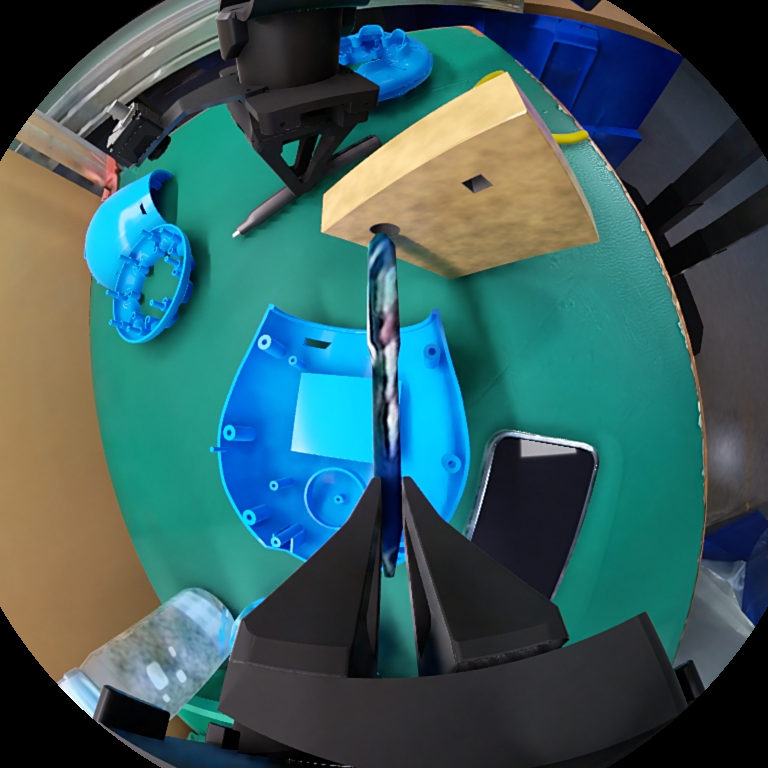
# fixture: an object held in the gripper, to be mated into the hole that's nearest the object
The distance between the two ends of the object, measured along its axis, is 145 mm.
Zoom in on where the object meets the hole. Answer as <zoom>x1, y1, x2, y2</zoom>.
<zoom>330, 200, 460, 330</zoom>
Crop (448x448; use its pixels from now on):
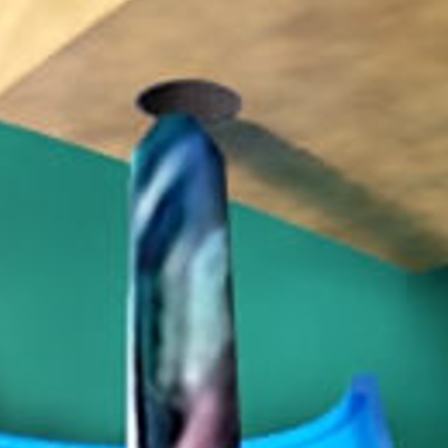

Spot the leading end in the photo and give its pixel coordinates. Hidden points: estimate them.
[177, 122]

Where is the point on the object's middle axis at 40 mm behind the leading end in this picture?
[184, 407]

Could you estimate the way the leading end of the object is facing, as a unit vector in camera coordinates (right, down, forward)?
[-0.02, -0.99, 0.13]

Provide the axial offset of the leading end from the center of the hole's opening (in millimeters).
3 mm

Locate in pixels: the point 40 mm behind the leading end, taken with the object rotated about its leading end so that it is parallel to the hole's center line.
[185, 416]

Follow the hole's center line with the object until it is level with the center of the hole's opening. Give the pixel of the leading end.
[177, 101]

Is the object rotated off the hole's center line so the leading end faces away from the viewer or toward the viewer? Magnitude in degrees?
away, 5.5°

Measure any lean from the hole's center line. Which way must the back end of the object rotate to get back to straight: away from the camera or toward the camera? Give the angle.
Away from the camera, 5.5°

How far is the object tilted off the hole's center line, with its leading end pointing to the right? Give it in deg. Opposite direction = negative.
+0.1

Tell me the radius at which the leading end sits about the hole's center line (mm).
2 mm
